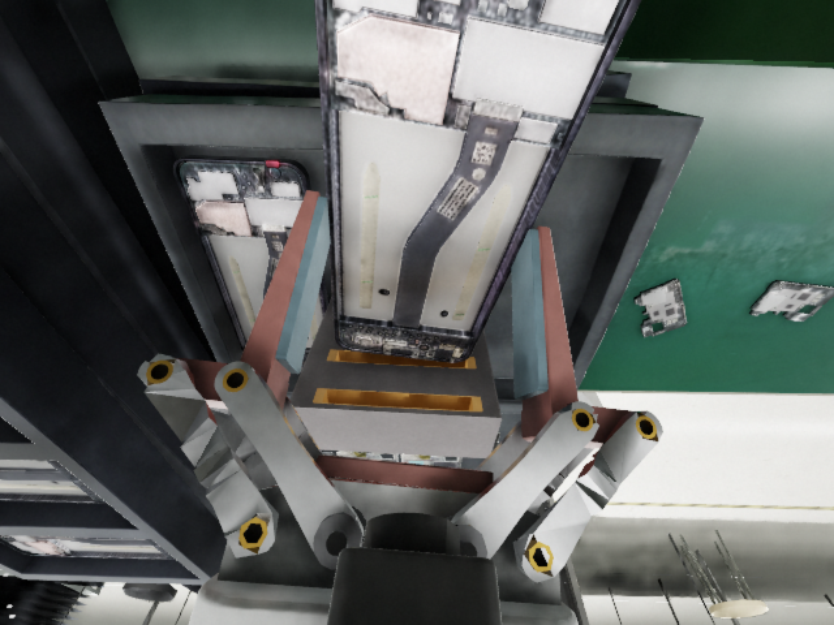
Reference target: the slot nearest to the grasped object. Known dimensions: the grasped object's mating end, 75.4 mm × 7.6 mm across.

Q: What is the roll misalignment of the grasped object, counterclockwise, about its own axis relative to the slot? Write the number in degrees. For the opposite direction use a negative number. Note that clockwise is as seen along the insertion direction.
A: 0
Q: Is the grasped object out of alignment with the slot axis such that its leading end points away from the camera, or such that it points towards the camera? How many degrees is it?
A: 12° away
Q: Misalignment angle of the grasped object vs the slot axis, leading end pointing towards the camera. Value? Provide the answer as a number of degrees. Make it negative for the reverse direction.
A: -12
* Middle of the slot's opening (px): (402, 359)
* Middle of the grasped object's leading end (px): (402, 352)
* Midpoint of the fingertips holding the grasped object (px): (429, 206)
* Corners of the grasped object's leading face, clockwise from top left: (345, 340), (457, 353), (458, 364), (343, 350)
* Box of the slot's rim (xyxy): [334, 350, 468, 368]
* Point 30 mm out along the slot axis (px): (403, 319)
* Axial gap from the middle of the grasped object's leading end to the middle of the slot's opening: 0.56 cm
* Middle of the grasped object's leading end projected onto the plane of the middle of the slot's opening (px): (402, 359)
